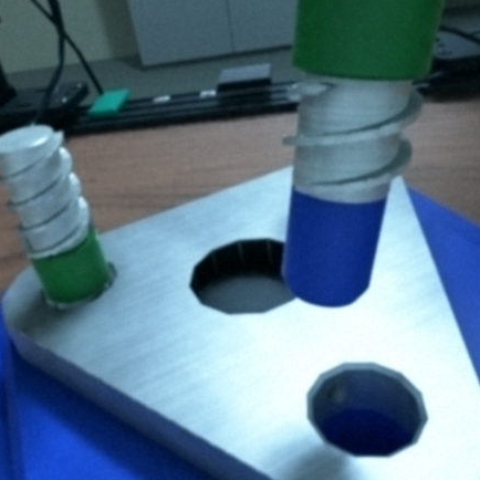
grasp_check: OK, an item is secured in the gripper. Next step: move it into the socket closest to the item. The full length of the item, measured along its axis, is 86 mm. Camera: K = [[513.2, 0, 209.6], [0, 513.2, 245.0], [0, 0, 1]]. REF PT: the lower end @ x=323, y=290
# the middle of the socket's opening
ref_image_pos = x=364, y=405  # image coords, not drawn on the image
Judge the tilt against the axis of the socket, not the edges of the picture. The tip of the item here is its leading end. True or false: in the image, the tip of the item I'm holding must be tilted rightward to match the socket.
True

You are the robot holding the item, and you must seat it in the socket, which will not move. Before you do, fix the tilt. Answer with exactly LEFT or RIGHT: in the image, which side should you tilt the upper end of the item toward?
LEFT

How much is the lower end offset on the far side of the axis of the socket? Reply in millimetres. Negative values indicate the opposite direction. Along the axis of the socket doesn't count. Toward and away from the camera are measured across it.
+5.1

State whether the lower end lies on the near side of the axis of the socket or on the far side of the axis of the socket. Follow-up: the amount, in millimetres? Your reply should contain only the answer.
5.1 mm to the far side

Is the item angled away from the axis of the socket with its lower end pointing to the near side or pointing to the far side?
near side

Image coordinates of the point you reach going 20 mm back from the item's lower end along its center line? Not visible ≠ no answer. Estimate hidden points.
x=339, y=187

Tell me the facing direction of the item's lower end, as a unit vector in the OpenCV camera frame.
[-0.04, 0.89, 0.45]

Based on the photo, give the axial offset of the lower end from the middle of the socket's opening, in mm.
26.2

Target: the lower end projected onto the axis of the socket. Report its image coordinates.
x=365, y=309
